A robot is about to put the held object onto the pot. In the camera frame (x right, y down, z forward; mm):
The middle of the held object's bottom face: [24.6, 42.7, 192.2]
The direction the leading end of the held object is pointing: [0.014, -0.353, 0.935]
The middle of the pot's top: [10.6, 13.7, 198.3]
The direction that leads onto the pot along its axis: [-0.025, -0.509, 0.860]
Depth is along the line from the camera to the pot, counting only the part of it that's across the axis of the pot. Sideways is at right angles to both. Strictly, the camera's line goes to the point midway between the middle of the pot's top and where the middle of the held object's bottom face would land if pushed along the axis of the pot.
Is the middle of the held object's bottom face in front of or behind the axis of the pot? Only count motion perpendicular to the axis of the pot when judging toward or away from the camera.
behind
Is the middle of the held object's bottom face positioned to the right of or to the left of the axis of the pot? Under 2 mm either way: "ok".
right
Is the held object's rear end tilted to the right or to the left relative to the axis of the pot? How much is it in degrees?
0 deg
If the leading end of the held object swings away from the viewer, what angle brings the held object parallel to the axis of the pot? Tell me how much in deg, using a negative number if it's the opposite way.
-10
